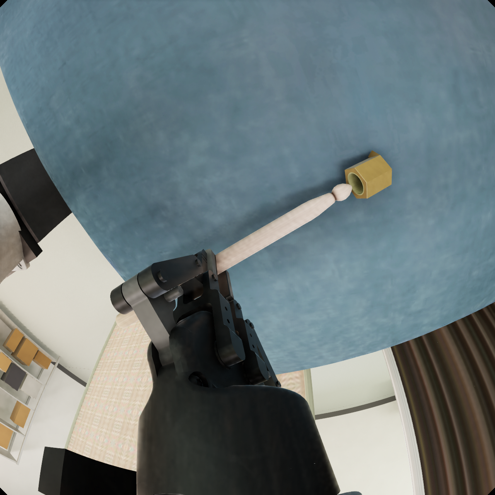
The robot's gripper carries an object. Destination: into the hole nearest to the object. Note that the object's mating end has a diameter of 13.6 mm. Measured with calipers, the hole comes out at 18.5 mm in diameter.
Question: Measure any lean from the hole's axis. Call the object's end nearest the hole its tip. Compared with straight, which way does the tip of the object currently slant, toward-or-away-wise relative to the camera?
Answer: Toward the camera
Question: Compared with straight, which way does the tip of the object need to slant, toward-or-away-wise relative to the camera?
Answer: Away from the camera
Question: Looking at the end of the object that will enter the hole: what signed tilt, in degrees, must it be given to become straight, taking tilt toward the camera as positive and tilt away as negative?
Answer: -6°
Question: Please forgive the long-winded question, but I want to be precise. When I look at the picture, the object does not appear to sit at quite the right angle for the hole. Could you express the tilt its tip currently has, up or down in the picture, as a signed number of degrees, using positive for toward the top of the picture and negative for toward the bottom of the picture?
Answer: +2°
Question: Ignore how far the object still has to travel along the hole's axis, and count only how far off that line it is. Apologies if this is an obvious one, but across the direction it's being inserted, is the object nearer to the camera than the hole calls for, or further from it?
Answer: further
